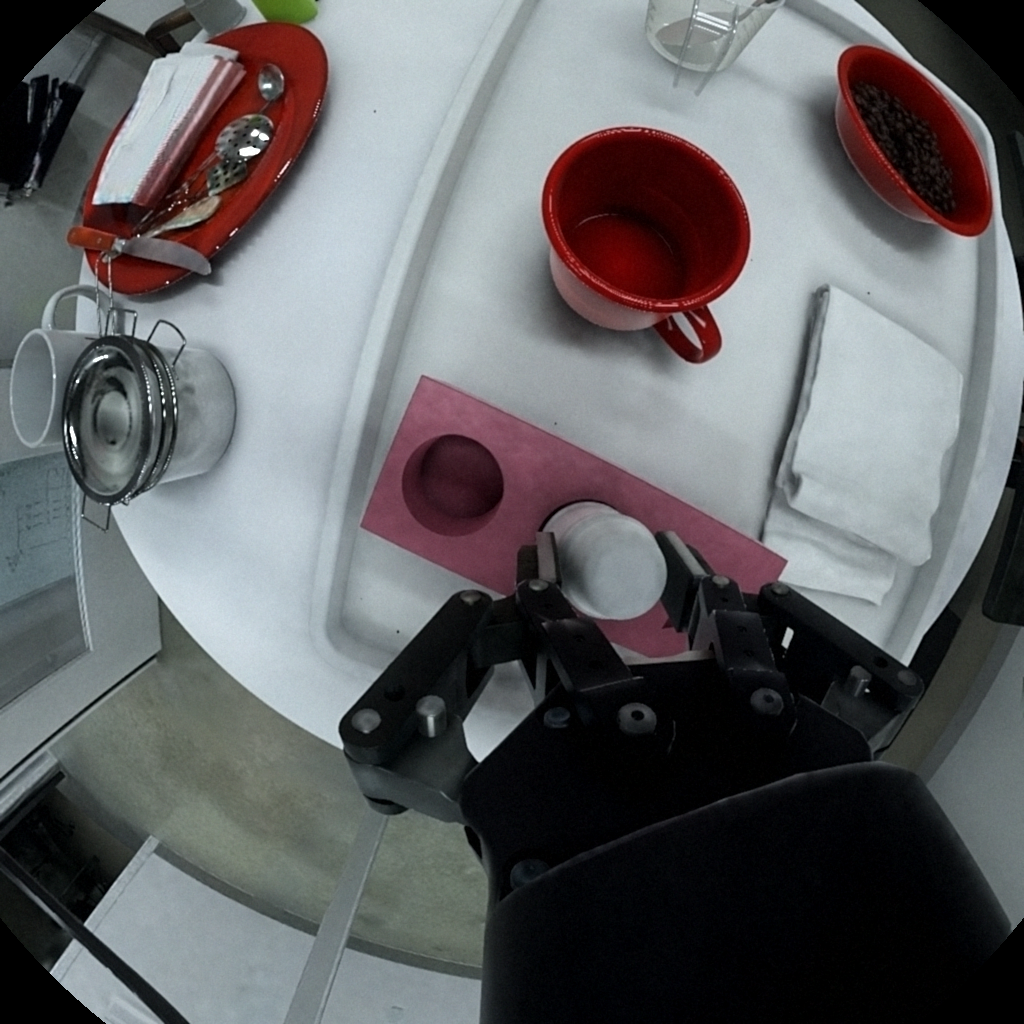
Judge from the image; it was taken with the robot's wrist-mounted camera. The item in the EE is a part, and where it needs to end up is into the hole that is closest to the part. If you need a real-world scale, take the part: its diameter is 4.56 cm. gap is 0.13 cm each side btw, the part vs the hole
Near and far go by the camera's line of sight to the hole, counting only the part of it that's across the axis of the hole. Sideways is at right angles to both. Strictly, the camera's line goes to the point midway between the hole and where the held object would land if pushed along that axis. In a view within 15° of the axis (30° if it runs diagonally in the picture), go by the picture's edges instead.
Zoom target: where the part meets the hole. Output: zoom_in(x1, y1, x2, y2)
zoom_in(450, 420, 750, 720)
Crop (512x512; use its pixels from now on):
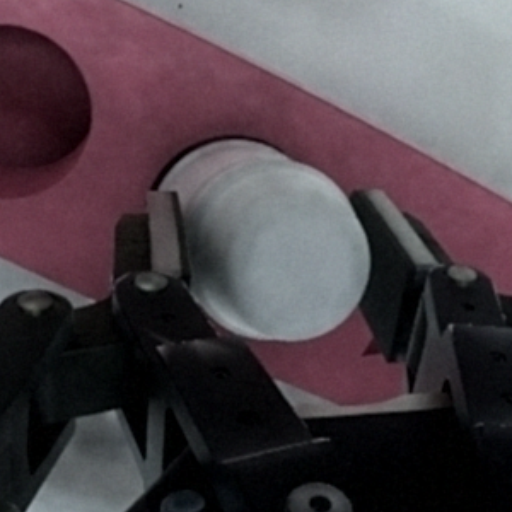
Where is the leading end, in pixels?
(234, 225)
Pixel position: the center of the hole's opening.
(230, 220)
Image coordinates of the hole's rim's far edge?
(257, 295)
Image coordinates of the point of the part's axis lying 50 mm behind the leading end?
(273, 251)
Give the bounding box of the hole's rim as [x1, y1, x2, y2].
[143, 135, 315, 300]
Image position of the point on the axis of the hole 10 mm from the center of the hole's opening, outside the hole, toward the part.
(234, 232)
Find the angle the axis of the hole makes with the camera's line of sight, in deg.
19°
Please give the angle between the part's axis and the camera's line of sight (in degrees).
11°
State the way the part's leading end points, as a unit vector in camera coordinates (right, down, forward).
[0.00, -0.02, 1.00]
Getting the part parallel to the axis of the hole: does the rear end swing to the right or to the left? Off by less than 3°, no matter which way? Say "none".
left
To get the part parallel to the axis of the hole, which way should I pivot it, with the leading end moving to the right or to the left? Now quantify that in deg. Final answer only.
right, 6°
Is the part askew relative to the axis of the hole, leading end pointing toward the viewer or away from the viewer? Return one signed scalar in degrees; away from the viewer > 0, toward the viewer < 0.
+10
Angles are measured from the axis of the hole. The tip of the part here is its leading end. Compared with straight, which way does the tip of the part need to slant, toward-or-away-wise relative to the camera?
Toward the camera
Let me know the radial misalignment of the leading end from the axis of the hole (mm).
0.8 mm
